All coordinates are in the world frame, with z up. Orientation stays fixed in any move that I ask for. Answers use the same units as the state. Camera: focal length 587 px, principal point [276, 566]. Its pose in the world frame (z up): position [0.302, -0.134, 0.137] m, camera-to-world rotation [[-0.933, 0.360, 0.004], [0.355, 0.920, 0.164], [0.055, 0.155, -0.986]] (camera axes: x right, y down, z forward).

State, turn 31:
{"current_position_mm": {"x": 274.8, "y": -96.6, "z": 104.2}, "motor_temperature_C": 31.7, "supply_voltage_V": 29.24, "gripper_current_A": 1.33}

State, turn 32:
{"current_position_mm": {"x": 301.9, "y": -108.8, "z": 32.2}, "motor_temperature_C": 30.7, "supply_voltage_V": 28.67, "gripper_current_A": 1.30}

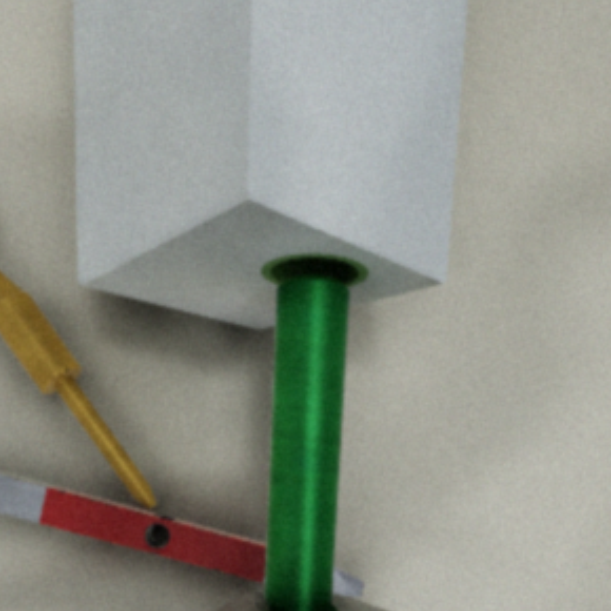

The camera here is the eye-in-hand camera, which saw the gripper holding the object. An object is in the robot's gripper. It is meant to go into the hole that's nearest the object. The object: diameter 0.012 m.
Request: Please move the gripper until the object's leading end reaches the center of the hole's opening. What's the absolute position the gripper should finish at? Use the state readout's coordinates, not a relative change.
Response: {"x": 301.7, "y": -109.8, "z": 34.8}

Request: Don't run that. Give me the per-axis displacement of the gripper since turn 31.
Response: {"x": 27.1, "y": -12.2, "z": -72.0}

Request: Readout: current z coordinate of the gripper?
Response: 32.2 mm
